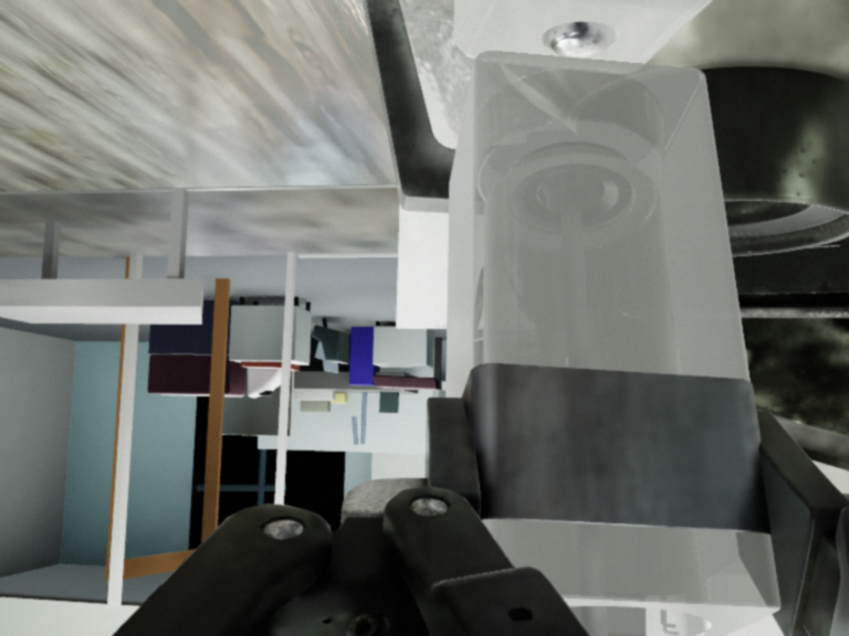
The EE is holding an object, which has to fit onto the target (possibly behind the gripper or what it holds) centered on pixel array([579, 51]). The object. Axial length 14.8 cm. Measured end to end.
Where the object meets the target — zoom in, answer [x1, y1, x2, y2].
[380, 0, 790, 410]
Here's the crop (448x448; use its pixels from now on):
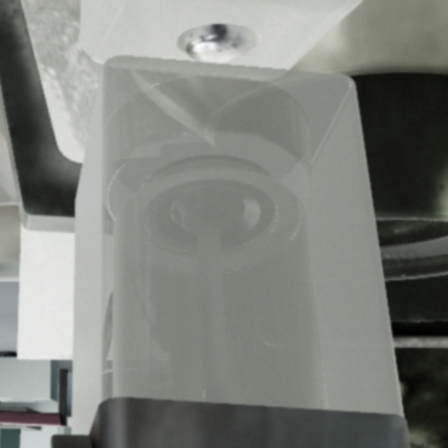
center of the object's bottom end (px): (203, 144)
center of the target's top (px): (217, 56)
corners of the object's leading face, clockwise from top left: (104, 50), (360, 73), (284, 220), (73, 204)
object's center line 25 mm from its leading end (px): (209, 249)
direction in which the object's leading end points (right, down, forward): [0.03, -0.88, 0.47]
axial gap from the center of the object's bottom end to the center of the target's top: 16 mm
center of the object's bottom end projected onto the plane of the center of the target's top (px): (204, 70)

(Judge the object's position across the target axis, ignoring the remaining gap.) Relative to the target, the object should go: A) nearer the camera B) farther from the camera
A

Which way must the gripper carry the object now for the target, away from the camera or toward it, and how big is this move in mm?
Toward the camera, 7 mm.

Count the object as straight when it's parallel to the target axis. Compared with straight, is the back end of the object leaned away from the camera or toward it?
Toward the camera

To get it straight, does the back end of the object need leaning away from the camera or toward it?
Away from the camera

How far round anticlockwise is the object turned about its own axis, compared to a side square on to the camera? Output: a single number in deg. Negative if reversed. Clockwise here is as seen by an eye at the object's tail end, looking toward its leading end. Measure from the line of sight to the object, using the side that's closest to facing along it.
-15
